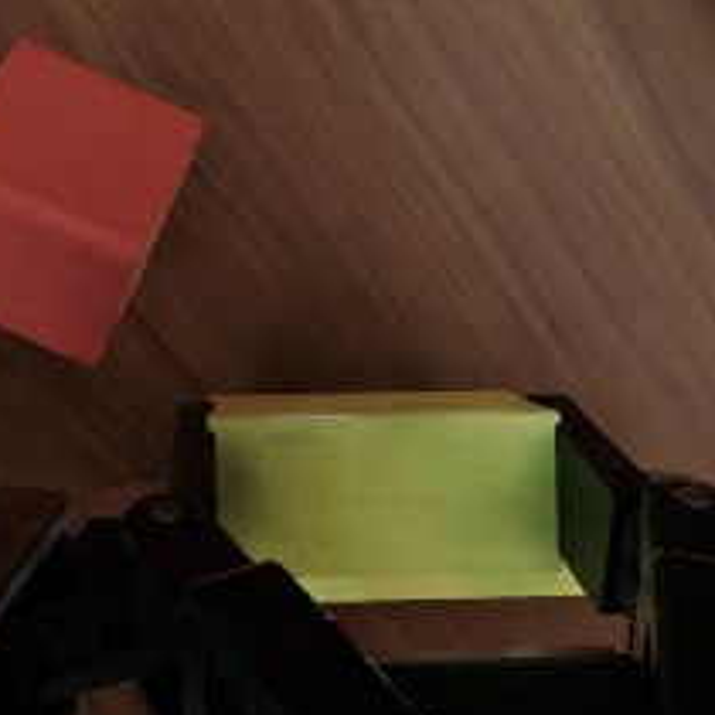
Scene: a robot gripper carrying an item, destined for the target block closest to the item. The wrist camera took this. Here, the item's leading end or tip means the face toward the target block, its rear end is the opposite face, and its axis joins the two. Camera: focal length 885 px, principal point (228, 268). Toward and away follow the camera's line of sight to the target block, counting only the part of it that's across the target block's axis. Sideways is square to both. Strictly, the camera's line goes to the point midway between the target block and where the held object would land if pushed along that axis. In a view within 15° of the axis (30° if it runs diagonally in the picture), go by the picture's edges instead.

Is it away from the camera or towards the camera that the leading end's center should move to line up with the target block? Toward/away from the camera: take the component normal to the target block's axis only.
away

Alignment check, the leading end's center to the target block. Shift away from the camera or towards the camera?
away

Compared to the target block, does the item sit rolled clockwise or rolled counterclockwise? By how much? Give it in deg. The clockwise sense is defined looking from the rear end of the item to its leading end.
clockwise, 1°

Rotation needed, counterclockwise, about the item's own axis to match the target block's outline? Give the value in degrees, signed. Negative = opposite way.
1

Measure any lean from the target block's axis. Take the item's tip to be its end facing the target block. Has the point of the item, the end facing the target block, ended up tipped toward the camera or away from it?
Away from it

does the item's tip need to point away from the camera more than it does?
no

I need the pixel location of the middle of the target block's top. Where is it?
(398, 536)

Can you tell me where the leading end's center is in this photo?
(357, 460)

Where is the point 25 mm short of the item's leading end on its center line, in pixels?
(381, 493)

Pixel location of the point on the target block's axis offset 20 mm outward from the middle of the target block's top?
(419, 583)

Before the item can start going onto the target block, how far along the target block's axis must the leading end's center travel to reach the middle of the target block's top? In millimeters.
3.6 mm

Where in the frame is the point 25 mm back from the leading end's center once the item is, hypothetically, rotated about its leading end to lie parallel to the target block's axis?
(380, 511)

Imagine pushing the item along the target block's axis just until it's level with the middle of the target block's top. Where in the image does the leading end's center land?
(355, 454)

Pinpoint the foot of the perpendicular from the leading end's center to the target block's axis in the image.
(401, 543)
